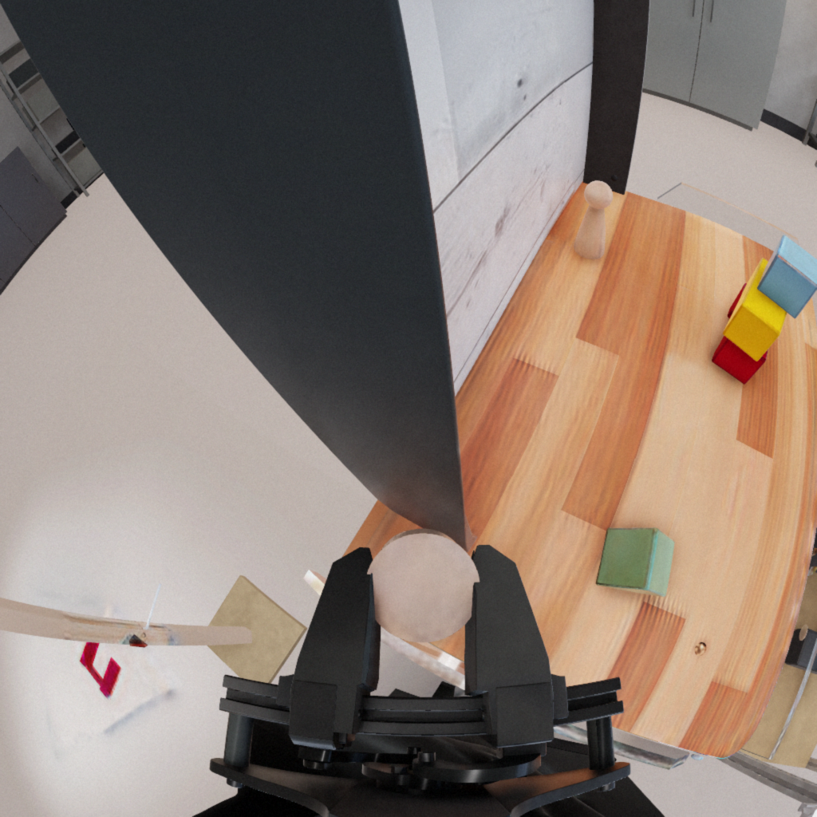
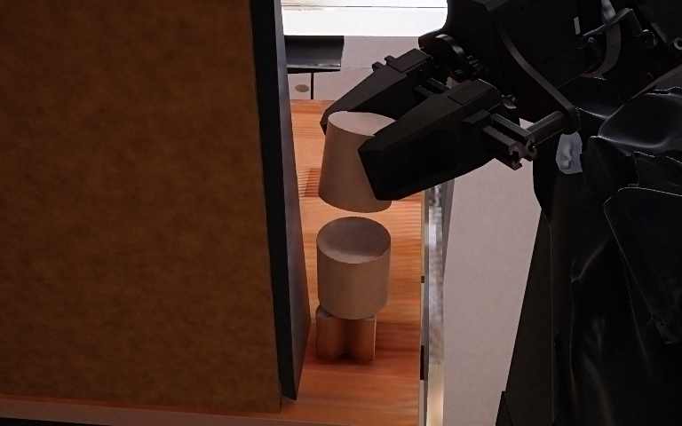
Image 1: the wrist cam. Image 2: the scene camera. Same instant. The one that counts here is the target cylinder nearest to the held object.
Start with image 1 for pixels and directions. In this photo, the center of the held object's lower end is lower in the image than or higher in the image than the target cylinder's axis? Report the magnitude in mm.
Lower, 2.7 mm
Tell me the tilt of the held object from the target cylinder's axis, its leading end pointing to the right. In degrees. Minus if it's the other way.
-7.8
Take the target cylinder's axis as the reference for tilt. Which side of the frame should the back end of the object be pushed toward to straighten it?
Left
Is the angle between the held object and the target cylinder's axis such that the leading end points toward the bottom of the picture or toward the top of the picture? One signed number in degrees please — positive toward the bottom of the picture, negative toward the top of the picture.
-12.8
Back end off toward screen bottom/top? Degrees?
Toward screen bottom, 12.8°
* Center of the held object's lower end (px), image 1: x=422, y=572
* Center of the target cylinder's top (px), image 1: x=414, y=568
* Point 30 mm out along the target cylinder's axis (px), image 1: x=398, y=559
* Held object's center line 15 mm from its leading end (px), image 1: x=422, y=579
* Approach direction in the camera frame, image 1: [0.17, 0.46, 0.87]
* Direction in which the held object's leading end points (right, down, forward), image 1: [0.03, 0.26, 0.97]
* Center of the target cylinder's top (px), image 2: x=353, y=238
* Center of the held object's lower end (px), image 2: x=354, y=197
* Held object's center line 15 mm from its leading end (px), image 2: x=360, y=160
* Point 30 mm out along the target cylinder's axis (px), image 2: x=354, y=175
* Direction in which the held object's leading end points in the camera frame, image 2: [-0.14, 0.90, 0.41]
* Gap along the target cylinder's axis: 16.0 mm
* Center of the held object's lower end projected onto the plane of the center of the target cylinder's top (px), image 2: x=354, y=229
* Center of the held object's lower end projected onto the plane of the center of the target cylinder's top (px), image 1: x=428, y=575
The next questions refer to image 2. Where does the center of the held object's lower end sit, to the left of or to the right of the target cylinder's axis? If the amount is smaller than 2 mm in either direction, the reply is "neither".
neither
